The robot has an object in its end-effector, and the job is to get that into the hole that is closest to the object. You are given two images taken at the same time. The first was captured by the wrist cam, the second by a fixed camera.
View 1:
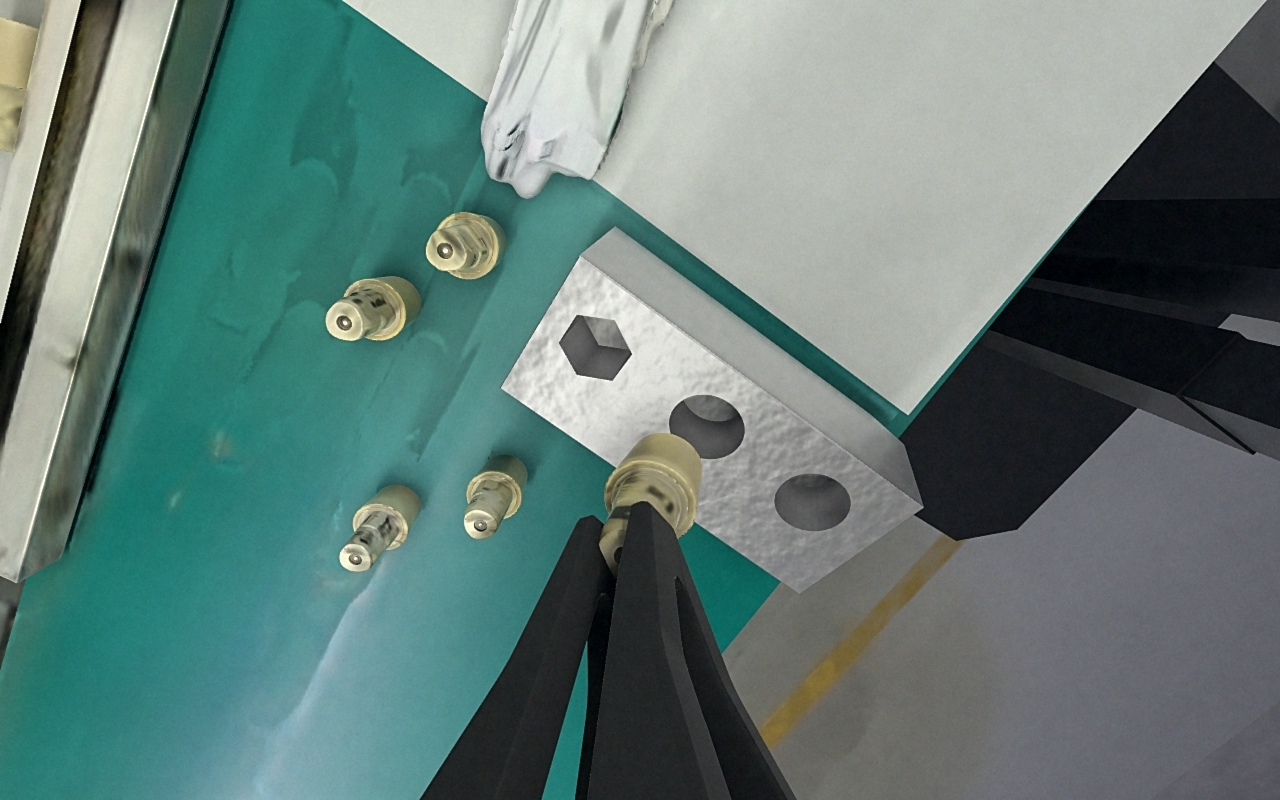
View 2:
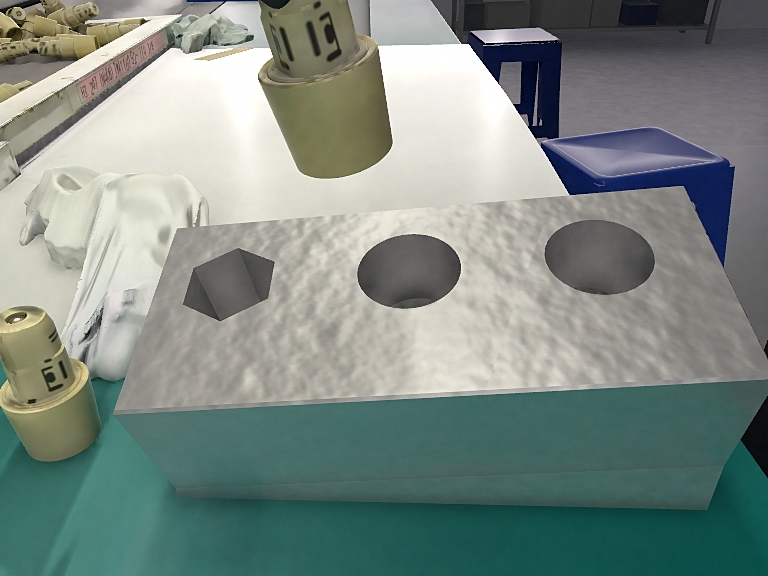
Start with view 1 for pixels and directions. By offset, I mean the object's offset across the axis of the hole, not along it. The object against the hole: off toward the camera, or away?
toward the camera
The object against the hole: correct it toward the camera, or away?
away
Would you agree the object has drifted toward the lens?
Yes
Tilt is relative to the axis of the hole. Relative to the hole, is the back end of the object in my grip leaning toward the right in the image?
No
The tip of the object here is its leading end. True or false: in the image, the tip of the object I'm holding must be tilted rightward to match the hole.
False
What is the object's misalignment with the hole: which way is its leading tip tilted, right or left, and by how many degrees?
Right, 3 degrees
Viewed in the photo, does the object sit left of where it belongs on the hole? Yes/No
Yes
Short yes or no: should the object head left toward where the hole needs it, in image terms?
No
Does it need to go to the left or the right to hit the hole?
right
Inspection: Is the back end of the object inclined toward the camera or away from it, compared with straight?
The back end is inclined 8° toward the camera.
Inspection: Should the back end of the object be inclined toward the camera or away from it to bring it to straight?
The back end should be inclined 8° away from the camera.
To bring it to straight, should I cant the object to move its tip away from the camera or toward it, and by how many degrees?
Tip toward the camera, 8°
